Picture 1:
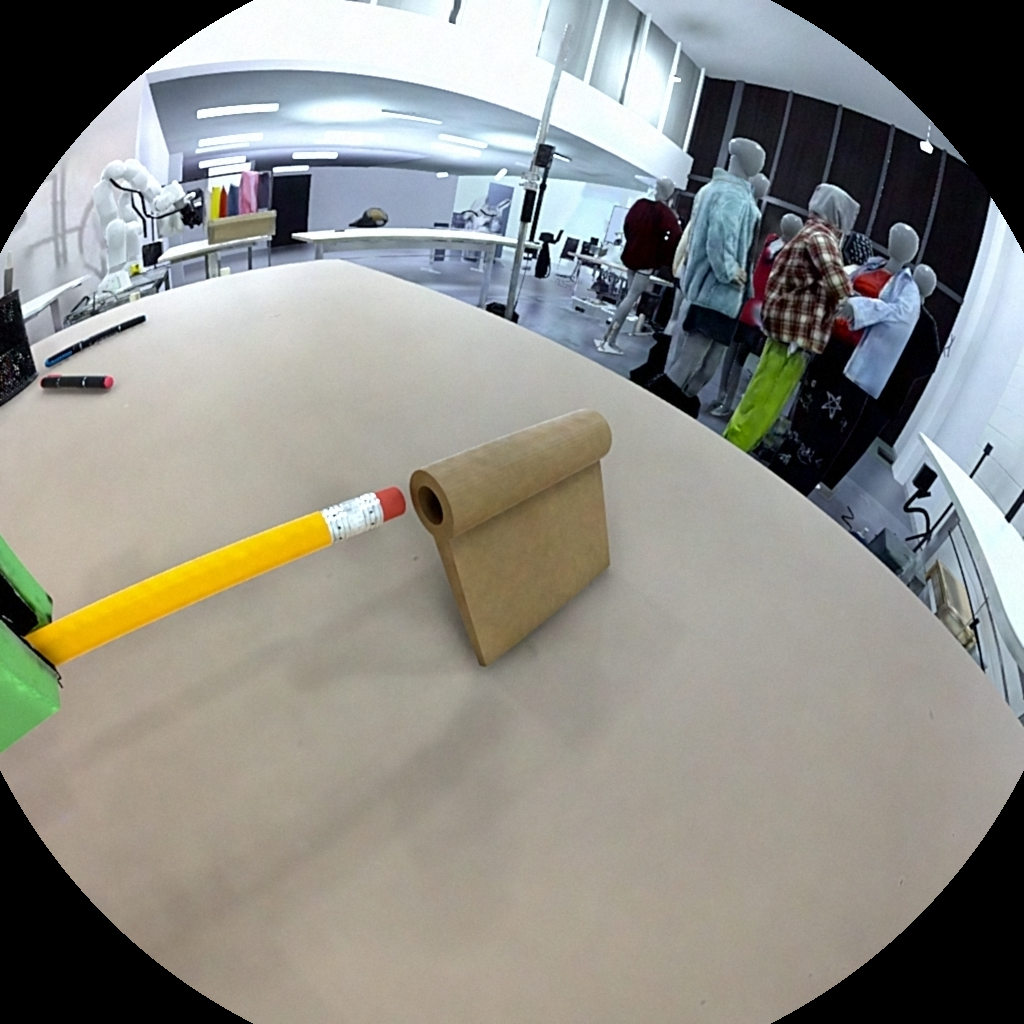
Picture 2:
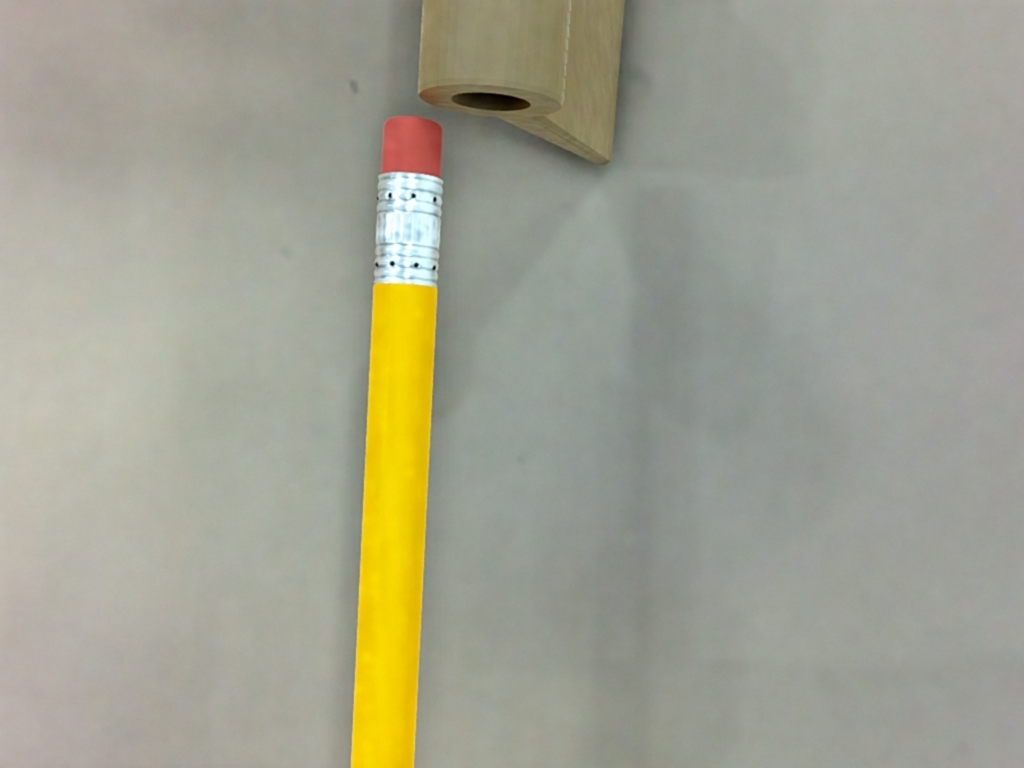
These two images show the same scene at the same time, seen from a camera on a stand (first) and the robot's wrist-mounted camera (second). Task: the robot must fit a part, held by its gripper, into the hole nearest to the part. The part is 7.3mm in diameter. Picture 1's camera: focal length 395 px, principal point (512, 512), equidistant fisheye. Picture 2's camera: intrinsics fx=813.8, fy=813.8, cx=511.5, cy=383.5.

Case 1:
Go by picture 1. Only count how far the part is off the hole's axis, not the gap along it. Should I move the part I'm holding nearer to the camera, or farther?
I should move it nearer.
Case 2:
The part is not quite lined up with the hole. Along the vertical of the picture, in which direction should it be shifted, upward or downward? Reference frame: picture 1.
Downward
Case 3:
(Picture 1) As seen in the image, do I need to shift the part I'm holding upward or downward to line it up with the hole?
downward
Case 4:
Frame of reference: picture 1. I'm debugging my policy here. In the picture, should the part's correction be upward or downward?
Downward
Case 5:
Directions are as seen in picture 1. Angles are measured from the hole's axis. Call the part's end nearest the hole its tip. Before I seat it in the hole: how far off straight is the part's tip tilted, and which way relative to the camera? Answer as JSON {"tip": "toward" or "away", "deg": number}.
{"tip": "away", "deg": 4}
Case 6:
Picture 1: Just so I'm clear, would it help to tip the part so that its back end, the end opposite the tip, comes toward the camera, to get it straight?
No
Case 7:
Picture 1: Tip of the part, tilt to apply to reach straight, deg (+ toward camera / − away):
4°
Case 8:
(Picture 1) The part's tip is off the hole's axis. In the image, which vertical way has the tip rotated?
Down
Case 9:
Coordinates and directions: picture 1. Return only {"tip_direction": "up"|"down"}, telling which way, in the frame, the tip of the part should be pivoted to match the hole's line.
{"tip_direction": "up"}
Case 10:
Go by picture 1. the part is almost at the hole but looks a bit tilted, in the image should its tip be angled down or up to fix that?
its tip should be angled up.
